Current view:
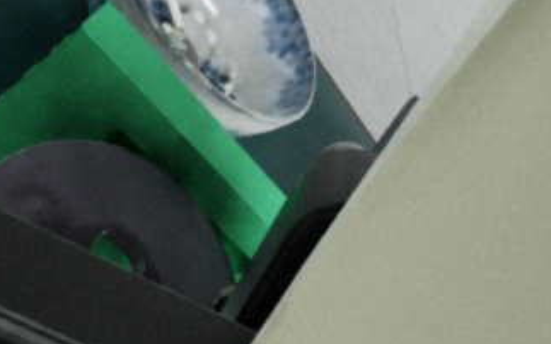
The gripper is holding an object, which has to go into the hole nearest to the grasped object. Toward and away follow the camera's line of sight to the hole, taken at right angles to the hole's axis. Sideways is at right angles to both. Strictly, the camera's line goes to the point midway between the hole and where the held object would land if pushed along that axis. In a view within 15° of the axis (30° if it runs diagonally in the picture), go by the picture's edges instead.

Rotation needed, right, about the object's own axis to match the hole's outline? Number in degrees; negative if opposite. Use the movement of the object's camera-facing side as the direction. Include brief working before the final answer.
Across its leading end, its midline runs from [153, 165] to [203, 217]
Matched to the hole, that would run from [152, 166] to [204, 216]
So it's rolled about 1° right
Final answer: -1
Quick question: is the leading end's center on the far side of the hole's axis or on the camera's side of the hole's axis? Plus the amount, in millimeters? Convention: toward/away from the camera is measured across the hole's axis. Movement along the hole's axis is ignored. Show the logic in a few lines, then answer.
Leading end at [179, 192], hole at [181, 207]
Gap along the axis ≈ 3.2 mm
Pushed straight in, it lands at [182, 185]
Its miss has a component of 19.5 px towards the camera
Scale that way ≈ 2.35 px/mm
Offset = 19.5 / 2.35 = 8.3 mm
Final answer: camera's side, 8.3 mm
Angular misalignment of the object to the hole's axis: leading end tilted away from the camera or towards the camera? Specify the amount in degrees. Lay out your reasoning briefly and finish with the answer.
If it were straight, the object would be seen about 44° from end-on
It's seen about 47° from end-on
Its back end leans 47 - 44 = 3° away from the camera, so its leading end points towards the camera
Final answer: towards, 3°
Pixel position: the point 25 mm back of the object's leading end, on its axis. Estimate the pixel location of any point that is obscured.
[145, 251]
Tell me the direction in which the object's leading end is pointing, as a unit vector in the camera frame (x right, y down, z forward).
[0.23, -0.68, 0.70]
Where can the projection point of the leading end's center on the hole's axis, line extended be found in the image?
[178, 213]
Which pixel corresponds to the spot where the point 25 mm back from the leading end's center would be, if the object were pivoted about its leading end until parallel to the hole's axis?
[149, 248]
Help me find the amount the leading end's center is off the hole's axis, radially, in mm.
8.7 mm
